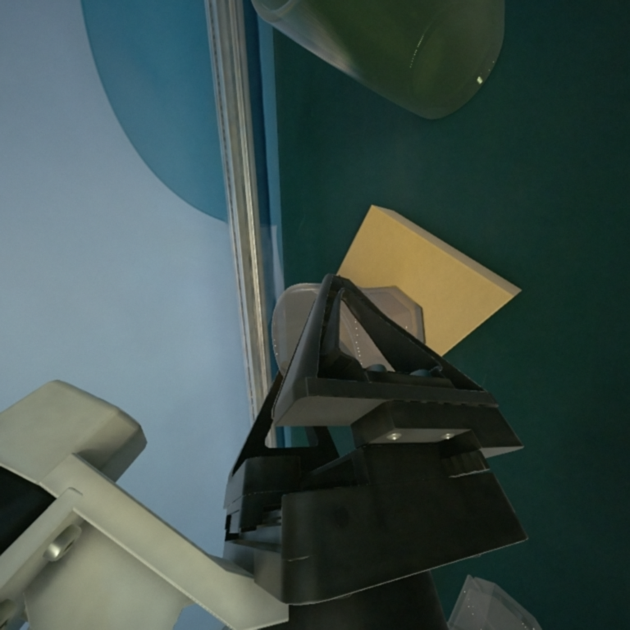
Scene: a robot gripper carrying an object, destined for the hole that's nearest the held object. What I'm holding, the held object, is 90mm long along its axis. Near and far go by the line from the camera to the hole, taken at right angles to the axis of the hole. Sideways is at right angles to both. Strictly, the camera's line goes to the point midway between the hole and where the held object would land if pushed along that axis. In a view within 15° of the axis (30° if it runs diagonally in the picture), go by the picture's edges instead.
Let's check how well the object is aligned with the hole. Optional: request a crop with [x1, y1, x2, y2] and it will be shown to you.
[290, 220, 480, 410]
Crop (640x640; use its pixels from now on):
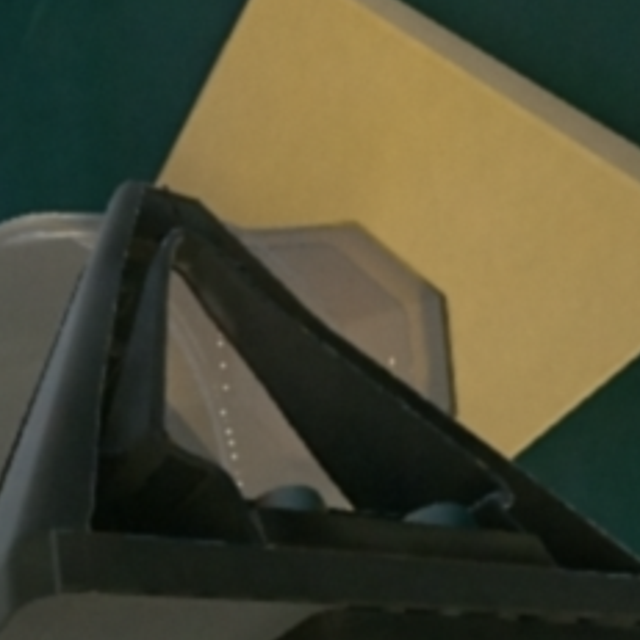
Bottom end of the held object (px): (323, 349)
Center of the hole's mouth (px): (318, 354)
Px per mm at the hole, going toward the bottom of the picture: 3.8
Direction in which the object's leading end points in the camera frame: [0.76, -0.17, 0.63]
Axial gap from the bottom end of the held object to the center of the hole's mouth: 2.6 mm
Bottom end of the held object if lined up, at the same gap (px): (313, 356)
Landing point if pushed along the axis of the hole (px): (329, 347)
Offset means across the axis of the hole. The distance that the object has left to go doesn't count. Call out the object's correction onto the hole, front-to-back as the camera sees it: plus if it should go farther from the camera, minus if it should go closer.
+3.8 mm
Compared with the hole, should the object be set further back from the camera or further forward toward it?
Further back
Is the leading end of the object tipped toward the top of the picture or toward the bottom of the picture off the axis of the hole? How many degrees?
0 deg
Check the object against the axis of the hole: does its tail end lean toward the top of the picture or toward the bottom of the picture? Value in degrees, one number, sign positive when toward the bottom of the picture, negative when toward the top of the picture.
0
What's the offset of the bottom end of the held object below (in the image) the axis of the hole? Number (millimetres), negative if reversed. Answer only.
-0.7
